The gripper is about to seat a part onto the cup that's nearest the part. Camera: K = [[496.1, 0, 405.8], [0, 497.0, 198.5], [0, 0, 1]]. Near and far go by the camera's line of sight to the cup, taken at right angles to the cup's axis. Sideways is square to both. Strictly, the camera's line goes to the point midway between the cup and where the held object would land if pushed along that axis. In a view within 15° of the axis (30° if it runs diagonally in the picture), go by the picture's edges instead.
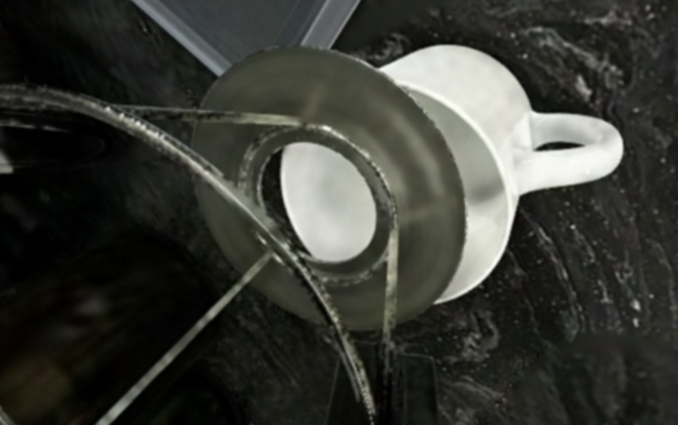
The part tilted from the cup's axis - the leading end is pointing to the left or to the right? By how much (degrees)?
1° right
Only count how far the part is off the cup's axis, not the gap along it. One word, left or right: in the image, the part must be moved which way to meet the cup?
right
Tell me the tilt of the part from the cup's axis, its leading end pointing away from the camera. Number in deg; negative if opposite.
0
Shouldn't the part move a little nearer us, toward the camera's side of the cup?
Yes
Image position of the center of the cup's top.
[387, 203]
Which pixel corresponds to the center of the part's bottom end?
[317, 203]
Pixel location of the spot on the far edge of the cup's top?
[320, 267]
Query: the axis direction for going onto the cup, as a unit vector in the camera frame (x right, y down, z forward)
[0.32, -0.41, 0.85]
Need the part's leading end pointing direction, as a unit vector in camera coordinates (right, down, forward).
[0.34, -0.40, 0.85]
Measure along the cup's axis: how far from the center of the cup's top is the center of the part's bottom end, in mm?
4 mm
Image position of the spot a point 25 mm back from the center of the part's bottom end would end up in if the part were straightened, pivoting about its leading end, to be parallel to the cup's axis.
[276, 240]
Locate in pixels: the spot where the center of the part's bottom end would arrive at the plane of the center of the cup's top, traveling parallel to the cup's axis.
[323, 198]
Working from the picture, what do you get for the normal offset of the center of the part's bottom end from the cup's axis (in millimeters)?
23
